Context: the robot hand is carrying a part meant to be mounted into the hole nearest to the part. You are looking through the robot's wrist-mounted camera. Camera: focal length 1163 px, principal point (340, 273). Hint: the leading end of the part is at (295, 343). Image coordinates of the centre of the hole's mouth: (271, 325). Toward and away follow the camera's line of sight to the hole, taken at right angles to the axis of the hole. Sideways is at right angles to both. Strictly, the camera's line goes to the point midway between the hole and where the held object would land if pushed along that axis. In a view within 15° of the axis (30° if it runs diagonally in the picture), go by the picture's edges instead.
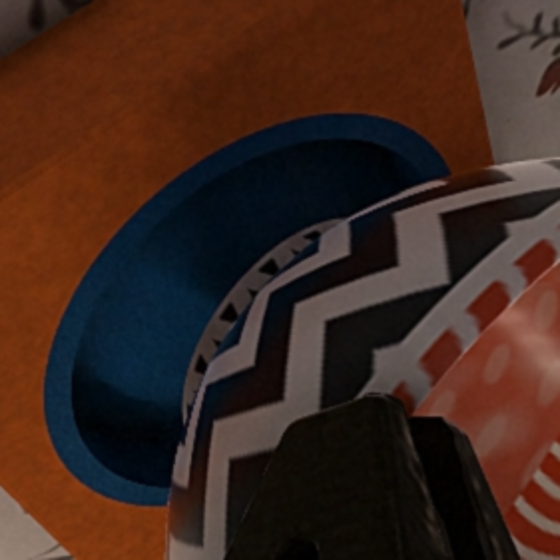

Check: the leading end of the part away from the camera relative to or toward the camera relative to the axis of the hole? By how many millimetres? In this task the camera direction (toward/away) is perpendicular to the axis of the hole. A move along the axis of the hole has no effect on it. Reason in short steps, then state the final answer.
Leading end at (295, 343), hole at (271, 325)
Gap along the axis ≈ 6.7 mm
Pushed straight in, it lands at (274, 319)
Its miss has a component of 2.7 px toward the camera
Scale that way ≈ 3.52 px/mm
Offset = 2.7 / 3.52 = 0.8 mm
So: 0.8 mm toward
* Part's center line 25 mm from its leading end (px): (400, 425)
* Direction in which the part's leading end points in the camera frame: [-0.69, -0.49, 0.53]
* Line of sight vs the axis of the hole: 52°
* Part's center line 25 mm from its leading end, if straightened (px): (380, 438)
